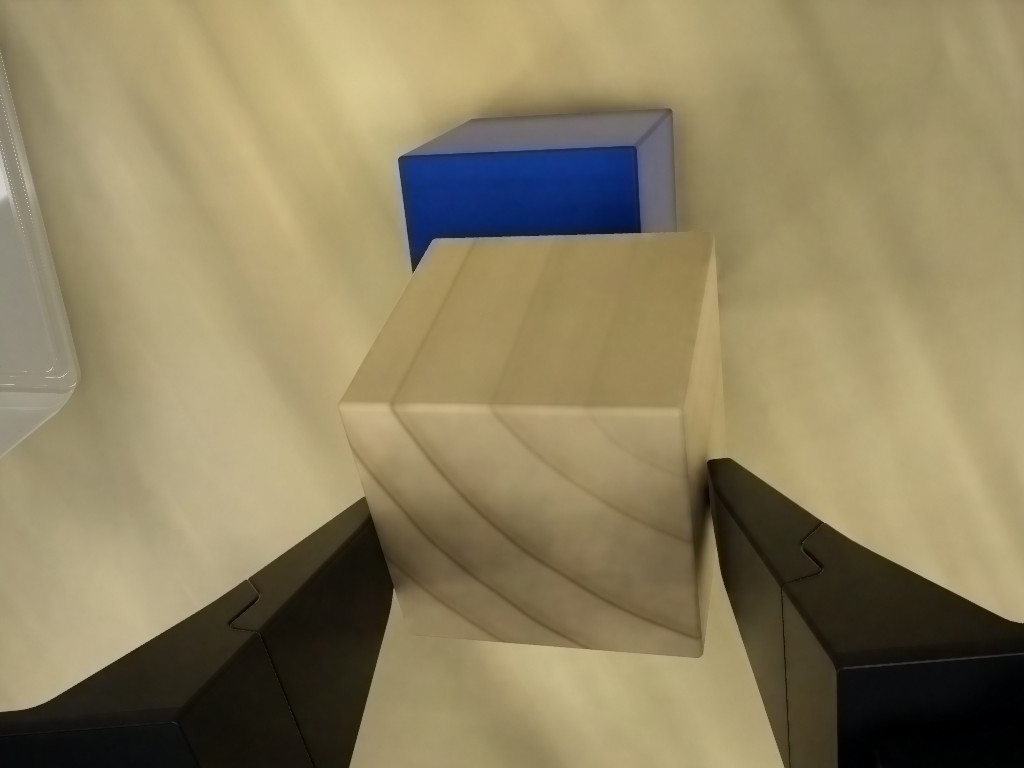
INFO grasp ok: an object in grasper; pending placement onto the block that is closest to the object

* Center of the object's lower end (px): (585, 351)
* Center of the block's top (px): (522, 272)
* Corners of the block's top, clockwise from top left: (394, 155), (637, 145), (649, 388), (424, 383)
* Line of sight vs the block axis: 23°
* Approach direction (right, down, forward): [0.28, -0.38, 0.89]
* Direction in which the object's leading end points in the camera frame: [0.23, -0.60, 0.77]
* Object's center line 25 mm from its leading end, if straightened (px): (553, 402)
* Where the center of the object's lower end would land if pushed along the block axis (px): (611, 309)
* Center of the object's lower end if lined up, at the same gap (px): (487, 310)
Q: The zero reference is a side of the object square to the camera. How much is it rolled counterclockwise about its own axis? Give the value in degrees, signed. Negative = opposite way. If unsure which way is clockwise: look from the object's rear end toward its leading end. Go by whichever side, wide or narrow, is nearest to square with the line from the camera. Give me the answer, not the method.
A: +21
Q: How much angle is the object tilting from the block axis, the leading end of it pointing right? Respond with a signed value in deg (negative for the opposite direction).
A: -2
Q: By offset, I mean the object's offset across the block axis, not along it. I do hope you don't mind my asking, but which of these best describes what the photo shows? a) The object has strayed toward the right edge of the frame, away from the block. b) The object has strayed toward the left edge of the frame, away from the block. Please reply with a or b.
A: a
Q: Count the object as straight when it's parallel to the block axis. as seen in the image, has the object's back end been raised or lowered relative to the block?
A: it's been lowered.
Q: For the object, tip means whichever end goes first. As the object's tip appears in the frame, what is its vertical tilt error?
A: Tip tilted up
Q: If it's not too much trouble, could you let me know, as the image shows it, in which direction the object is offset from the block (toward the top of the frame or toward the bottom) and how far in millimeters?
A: Toward the bottom of the frame, 6.5 mm
